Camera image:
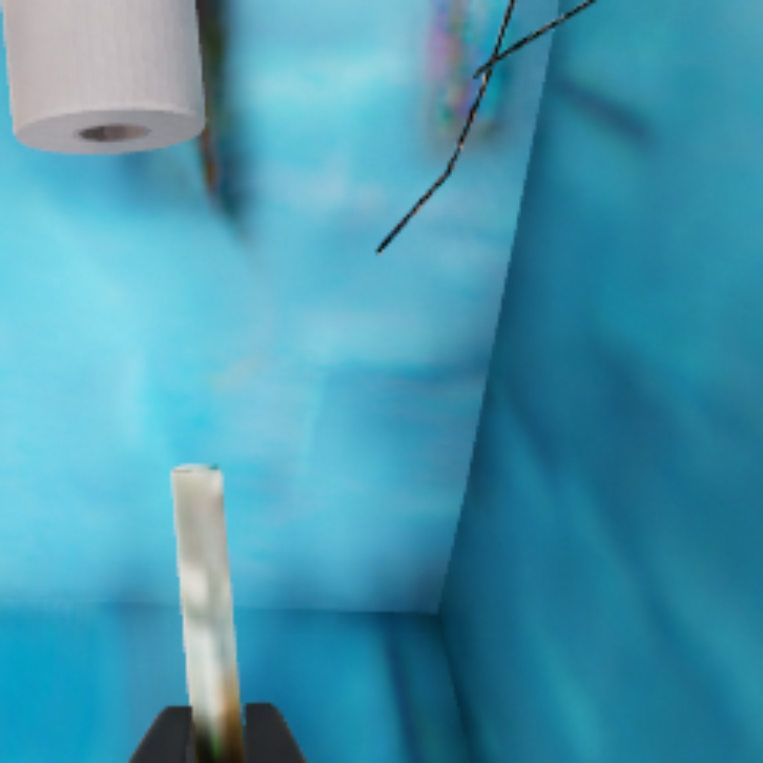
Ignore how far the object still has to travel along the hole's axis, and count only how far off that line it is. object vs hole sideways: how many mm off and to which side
5.4 mm, right

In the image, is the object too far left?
No

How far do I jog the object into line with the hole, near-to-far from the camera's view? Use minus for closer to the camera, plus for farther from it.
-5.1 mm
